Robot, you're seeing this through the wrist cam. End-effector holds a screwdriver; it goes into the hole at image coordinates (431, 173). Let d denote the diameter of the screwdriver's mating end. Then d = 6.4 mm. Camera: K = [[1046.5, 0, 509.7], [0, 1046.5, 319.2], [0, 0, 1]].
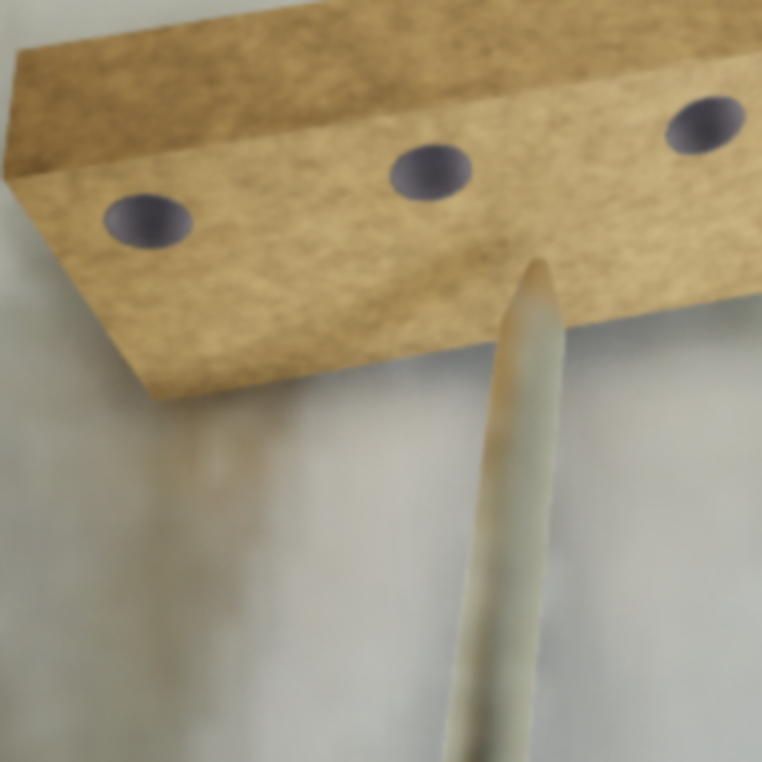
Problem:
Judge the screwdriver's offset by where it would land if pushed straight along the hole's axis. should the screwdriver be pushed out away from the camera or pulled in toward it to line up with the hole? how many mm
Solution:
pulled in toward the camera, 9 mm
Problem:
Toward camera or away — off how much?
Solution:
9 mm away from the camera.
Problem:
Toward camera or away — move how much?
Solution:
9 mm toward the camera.
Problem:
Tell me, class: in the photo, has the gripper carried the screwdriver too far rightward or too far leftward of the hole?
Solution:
It has carried it too far rightward.
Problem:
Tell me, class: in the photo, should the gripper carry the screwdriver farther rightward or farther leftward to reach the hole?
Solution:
It should carry it farther leftward.
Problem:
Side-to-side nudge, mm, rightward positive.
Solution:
-8 mm
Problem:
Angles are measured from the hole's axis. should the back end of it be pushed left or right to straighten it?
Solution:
right
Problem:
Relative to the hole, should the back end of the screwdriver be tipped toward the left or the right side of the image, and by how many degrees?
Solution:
Toward the right side, 16 degrees
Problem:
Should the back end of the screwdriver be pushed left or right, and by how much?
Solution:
Right, 16°
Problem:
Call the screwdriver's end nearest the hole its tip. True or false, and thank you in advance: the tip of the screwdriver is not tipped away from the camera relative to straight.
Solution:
False
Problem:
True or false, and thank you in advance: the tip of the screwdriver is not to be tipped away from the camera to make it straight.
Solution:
True
